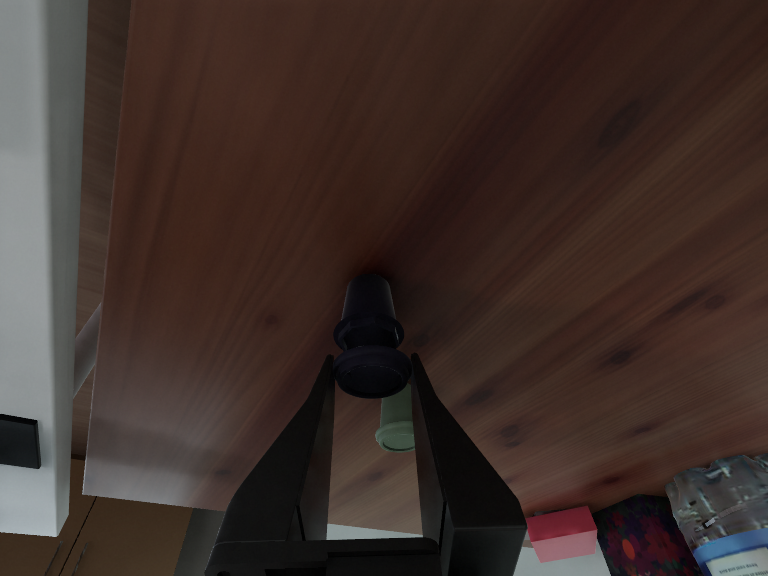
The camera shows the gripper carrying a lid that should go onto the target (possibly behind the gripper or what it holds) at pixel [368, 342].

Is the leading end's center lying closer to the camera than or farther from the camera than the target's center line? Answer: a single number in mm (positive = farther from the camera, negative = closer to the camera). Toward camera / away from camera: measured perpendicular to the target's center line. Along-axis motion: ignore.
-5
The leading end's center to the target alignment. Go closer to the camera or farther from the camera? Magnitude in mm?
Farther, 5 mm
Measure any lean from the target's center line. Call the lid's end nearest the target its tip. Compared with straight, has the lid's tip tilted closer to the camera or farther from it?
Closer to the camera.
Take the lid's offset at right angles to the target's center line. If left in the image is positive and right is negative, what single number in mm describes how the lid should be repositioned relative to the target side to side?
+2 mm
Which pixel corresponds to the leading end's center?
(372, 368)
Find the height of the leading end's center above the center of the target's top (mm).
18 mm
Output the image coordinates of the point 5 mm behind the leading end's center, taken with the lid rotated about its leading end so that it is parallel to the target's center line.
(372, 377)
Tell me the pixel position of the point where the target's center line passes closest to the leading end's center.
(368, 374)
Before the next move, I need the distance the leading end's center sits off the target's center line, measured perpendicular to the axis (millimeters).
5 mm
